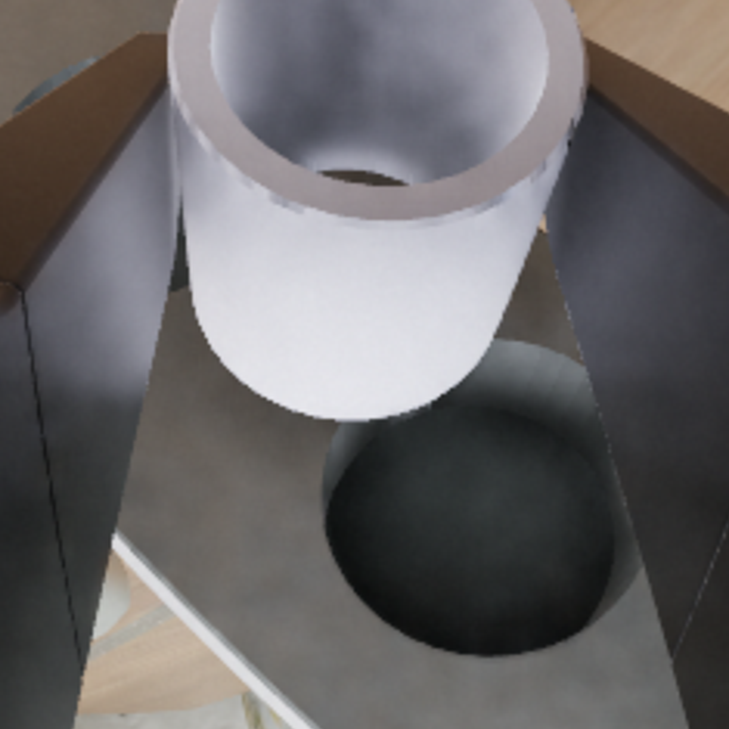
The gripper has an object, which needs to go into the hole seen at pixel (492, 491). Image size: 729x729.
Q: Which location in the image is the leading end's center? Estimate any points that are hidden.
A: (348, 274)

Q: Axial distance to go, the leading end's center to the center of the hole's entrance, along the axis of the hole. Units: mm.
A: 18.9 mm

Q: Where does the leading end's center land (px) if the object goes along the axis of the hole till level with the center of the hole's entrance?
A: (347, 342)

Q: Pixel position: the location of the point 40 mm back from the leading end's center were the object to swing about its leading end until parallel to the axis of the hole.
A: (352, 52)

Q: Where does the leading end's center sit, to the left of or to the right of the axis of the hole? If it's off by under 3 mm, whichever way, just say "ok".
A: left

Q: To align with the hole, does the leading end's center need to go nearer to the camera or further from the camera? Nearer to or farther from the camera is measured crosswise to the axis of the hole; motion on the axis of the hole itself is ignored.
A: nearer

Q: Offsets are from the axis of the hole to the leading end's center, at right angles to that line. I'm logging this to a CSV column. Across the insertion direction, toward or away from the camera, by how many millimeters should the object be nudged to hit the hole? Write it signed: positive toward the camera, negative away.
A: 15.6

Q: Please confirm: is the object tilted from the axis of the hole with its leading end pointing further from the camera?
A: no

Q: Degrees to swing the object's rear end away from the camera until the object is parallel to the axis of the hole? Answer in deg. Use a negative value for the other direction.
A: -2

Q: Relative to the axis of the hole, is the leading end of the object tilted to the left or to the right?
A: left

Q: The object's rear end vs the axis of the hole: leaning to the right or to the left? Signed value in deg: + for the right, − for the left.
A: 3
